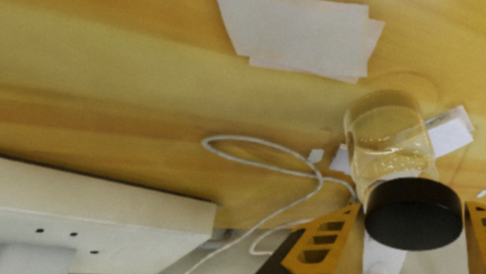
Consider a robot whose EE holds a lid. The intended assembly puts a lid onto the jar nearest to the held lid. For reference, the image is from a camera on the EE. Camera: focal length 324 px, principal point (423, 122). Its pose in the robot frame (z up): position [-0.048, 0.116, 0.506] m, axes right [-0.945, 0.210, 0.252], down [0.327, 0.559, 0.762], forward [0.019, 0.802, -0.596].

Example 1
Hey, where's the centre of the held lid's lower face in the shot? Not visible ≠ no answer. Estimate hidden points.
(414, 204)
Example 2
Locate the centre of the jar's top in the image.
(399, 190)
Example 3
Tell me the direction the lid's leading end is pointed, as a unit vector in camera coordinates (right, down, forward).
[0.02, -0.70, 0.72]
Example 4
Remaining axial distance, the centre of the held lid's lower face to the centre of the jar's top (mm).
11.6 mm
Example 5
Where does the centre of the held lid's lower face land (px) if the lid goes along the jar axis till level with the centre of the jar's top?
(409, 185)
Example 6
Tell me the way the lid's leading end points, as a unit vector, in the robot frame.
[-0.23, 0.19, -0.95]
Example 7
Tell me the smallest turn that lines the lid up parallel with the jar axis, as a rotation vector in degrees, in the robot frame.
[-11, -13, 0]
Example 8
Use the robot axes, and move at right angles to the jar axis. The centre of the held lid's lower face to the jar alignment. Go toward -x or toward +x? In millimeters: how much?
+x, 6.3 mm
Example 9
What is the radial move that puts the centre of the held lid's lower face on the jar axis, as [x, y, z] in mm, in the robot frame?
[6.3, 2.4, 0.0]
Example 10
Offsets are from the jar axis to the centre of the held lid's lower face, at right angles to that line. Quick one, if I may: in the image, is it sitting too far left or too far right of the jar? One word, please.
right
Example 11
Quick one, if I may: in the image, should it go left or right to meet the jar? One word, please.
left
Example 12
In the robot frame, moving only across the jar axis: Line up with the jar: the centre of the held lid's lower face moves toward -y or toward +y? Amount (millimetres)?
+y, 2.4 mm
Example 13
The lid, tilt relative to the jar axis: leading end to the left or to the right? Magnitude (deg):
Right, 15 degrees
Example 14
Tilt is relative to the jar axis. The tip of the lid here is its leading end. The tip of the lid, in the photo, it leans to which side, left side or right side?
right
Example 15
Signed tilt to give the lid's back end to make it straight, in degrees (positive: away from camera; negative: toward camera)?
+9°
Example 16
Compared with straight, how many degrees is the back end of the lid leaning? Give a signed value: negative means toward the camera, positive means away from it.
-9°
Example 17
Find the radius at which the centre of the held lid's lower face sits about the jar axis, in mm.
6.7 mm
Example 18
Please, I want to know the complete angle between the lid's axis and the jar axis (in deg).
17 degrees
